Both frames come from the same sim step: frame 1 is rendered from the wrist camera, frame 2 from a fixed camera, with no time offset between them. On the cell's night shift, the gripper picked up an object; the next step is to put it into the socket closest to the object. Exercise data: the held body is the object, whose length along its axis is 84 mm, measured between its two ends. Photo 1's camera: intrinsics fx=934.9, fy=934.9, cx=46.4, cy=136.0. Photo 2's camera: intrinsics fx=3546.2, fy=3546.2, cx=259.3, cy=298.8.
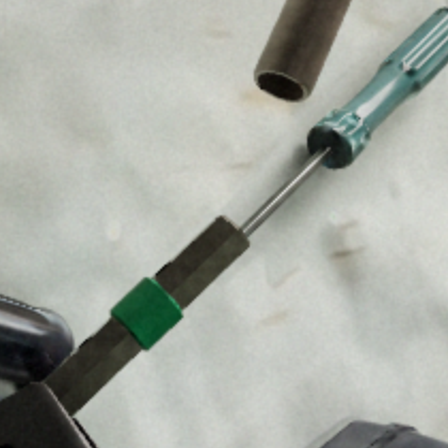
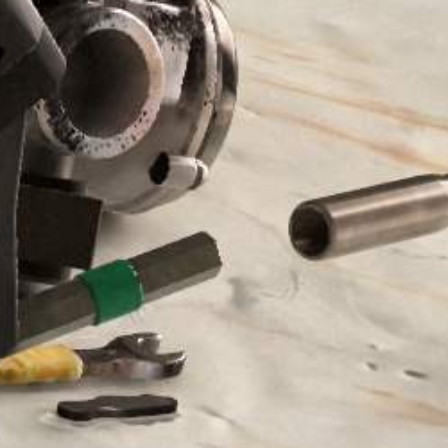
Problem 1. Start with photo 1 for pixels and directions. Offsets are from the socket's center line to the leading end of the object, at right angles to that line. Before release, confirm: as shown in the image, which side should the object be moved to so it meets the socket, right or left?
Left

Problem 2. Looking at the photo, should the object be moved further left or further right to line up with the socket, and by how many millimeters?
Further left, 3 mm

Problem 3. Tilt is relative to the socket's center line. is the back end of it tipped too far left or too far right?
left

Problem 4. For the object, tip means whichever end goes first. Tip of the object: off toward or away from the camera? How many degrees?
Toward, 4°

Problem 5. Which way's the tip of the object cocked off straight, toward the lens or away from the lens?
Toward
